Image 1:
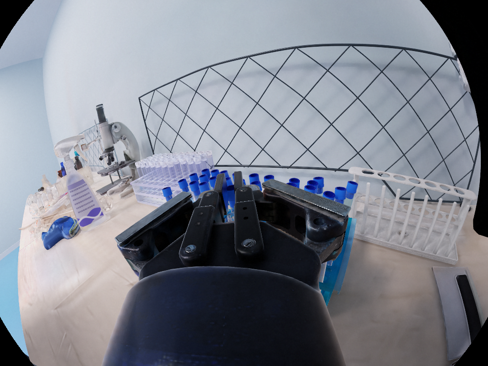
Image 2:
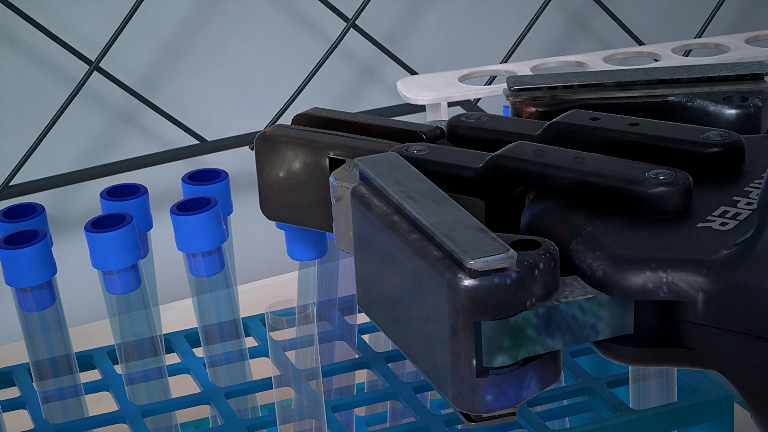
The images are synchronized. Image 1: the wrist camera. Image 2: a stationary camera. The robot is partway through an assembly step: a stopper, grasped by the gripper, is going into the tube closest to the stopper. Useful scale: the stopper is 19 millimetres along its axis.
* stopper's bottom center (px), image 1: (235, 205)
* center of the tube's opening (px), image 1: (232, 215)
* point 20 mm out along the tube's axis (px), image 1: (229, 197)
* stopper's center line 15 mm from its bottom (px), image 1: (232, 191)
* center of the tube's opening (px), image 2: (289, 308)
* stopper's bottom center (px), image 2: (308, 254)
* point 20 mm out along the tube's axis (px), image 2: (281, 228)
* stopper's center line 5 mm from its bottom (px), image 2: (306, 234)
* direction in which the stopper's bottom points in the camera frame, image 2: [0.11, 0.93, 0.34]
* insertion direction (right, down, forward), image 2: [0.08, 0.94, 0.34]
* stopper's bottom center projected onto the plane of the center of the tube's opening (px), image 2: (313, 304)
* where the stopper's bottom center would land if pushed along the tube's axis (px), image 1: (237, 216)
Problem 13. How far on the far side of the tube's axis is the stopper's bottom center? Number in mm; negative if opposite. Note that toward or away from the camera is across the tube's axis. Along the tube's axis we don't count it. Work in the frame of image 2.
1.2
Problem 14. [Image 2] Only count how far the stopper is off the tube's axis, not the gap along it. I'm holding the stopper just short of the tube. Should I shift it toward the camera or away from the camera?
I should shift it toward the camera.
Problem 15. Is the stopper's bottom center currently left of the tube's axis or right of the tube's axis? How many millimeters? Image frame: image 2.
right, 5.7 mm
